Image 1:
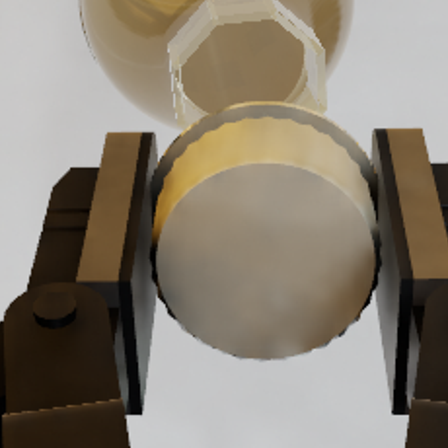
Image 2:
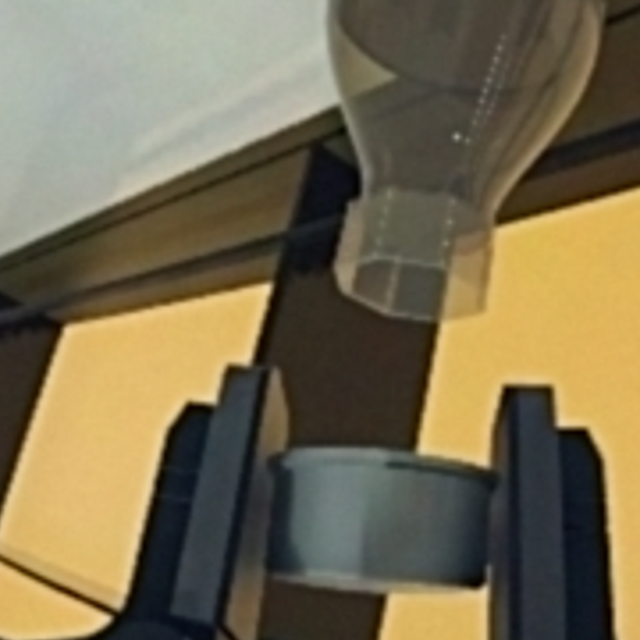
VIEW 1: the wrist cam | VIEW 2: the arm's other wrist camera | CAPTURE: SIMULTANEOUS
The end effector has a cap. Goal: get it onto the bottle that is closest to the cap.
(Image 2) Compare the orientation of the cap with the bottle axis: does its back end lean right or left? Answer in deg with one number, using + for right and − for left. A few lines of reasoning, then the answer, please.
Leading end at (383, 474)
10 mm back along its center line: (377, 543)
If it were straight, that would be at (369, 542)
The difference has a component of 8.4 px right
At about 7.36 px/mm, that's 8.4 / 7.36 = 1.1 mm
Its back end leans asin(1.1 / 10) = 6° that way, so its leading end points left
Final answer: 6
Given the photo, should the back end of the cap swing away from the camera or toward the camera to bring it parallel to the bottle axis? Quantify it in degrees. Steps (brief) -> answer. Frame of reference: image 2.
If it were straight, the cap would be seen about 80° from end-on
It's seen about 79° from end-on
Its back end leans 80 - 79 = 1° toward the camera, so its leading end points away from the camera
Final answer: away, 1 degree
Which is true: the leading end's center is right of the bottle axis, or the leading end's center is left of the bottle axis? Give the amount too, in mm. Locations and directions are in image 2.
right, 1.3 mm
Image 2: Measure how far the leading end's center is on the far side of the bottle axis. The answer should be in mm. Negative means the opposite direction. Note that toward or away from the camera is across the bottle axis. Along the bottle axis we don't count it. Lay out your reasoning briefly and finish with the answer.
Image 2: leading end at (383, 474), bottle at (411, 291)
Image 1: leading end at (264, 212), bottle at (250, 87)
Let g be the gap along the axis, d the offset away from image 2's camera, and s the offset to the right in image 2
s ≈ 1.3 mm
In image 2 it looks 26.5 mm out along the axis: 0.92 g + 0.38 d = 26.5
In image 1 it looks 17.1 mm out along the axis: 0.32 g - 0.88 d - 0.35 s = 17.1
Solving: g = 32.2 mm, d = -8.2 mm
Final answer: -8.2
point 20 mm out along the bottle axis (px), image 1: (265, 128)
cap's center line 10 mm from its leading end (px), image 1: (265, 243)
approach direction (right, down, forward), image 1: [-0.08, -0.36, 0.93]
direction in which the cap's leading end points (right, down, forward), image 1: [0.04, -0.38, 0.92]
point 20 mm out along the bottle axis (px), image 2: (388, 407)
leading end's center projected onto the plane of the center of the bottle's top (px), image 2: (423, 272)
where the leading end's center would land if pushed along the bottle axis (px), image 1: (240, 136)
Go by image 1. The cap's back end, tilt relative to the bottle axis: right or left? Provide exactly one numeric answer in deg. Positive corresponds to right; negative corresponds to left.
-7
